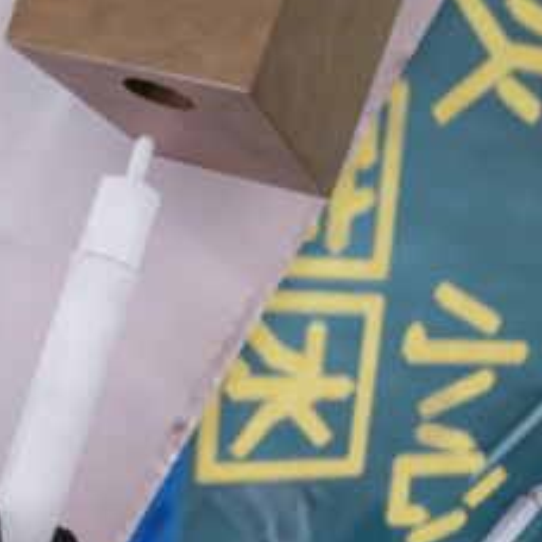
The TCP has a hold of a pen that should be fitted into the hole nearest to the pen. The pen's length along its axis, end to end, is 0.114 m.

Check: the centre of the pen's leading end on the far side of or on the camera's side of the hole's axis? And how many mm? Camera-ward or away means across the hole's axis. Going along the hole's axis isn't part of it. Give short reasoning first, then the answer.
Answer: Leading end at (147, 137), hole at (159, 94)
Gap along the axis ≈ 7.7 mm
Pushed straight in, it lands at (164, 88)
Its miss has a component of 7.9 px towards the camera
Scale that way ≈ 1.59 px/mm
Offset = 7.9 / 1.59 = 5.0 mm
Final answer: camera's side, 5.0 mm
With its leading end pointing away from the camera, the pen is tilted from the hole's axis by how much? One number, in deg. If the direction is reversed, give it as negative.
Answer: 9
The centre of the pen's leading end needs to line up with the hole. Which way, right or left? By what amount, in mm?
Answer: left, 0.3 mm
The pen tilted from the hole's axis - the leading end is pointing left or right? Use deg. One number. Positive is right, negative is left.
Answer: 0
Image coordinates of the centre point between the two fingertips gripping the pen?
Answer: (19, 522)
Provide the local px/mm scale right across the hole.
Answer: 6.3
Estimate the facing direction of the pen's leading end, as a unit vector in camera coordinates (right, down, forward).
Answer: [0.31, -0.95, 0.05]
